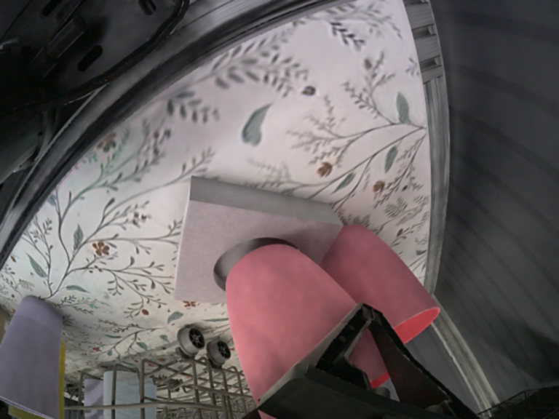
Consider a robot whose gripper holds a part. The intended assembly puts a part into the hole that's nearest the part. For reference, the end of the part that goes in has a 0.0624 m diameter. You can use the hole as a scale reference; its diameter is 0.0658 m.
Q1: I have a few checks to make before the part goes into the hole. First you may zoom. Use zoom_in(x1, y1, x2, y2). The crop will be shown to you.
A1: zoom_in(140, 180, 370, 410)
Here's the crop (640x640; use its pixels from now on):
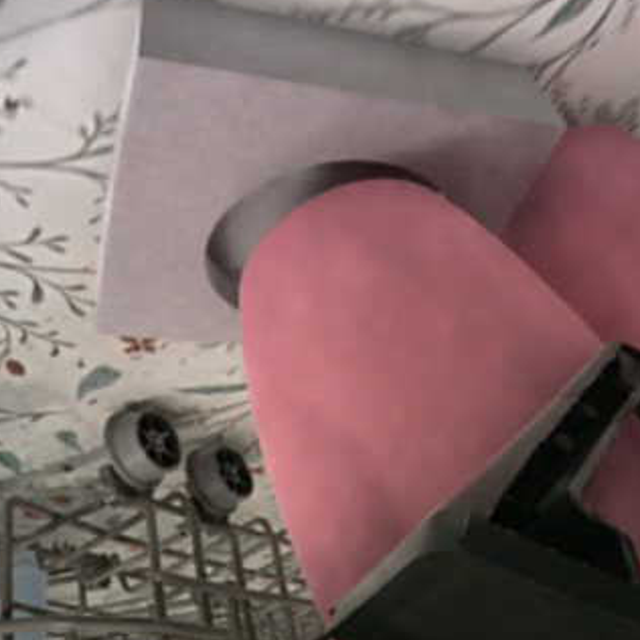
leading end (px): [347, 262]
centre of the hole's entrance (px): [331, 253]
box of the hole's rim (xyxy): [205, 161, 451, 324]
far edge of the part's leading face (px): [363, 322]
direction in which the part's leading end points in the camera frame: [-0.41, -0.50, 0.77]
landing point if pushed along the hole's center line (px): [343, 249]
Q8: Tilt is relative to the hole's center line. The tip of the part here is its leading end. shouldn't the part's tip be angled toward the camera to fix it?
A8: yes
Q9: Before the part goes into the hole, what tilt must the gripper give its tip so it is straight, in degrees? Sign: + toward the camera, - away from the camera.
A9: +3°
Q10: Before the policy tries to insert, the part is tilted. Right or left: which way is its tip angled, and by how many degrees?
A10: Left, 10 degrees
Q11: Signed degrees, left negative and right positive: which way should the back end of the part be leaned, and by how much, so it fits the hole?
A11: -10°
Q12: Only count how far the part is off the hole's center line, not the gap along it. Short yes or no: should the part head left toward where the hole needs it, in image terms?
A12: Yes
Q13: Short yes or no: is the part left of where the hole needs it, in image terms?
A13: No
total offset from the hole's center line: 3.4 mm
